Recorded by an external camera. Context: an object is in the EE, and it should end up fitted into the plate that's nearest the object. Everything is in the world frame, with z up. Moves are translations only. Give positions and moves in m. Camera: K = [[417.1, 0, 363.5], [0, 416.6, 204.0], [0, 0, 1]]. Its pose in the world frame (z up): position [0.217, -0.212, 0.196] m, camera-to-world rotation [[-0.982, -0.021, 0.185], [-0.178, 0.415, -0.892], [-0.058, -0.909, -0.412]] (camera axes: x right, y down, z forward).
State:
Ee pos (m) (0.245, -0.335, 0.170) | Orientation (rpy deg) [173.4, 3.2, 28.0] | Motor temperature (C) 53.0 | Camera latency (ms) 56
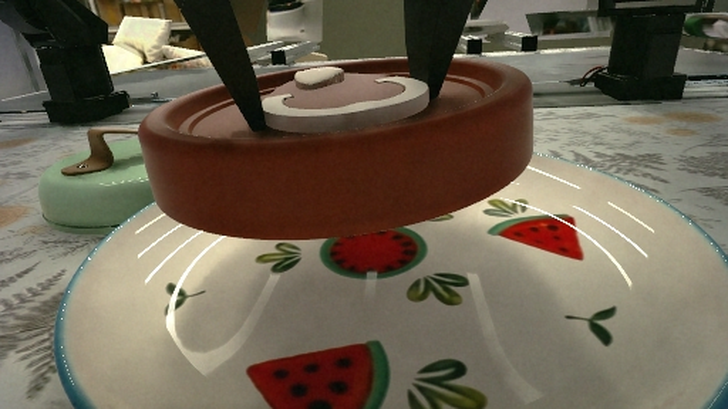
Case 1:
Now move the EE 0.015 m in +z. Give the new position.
(0.245, -0.335, 0.185)
